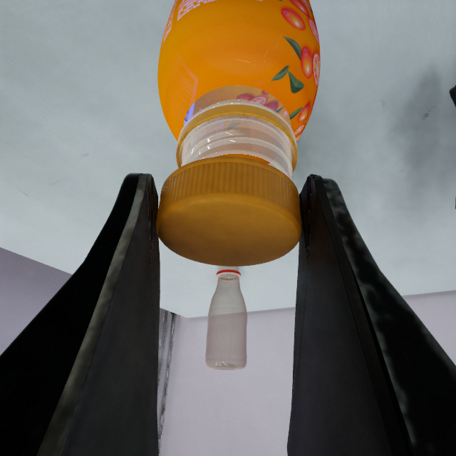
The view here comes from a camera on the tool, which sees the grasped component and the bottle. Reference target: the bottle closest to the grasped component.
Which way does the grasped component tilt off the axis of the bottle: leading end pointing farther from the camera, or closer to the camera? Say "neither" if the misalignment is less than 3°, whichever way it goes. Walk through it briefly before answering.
If it were straight, the grasped component would be seen about 55° from end-on
It's seen about 55° from end-on
Its tail end leans 55 - 55 = 0°
=> neither

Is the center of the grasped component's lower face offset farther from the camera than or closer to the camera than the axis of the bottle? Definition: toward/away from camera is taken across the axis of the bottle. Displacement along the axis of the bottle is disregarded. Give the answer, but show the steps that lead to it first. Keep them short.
Leading end at (229, 204), bottle at (236, 190)
Gap along the axis ≈ 7.1 mm
Pushed straight on, it lands at (230, 185)
Its miss has a component of 4.5 px closer to the camera
Scale that way ≈ 2.05 px/mm
Offset = 4.5 / 2.05 = 2.2 mm
=> closer

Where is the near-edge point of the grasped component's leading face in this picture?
(229, 156)

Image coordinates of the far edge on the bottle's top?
(235, 219)

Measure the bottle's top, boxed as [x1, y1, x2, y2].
[182, 150, 289, 219]

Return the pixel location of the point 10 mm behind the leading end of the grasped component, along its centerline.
(228, 234)
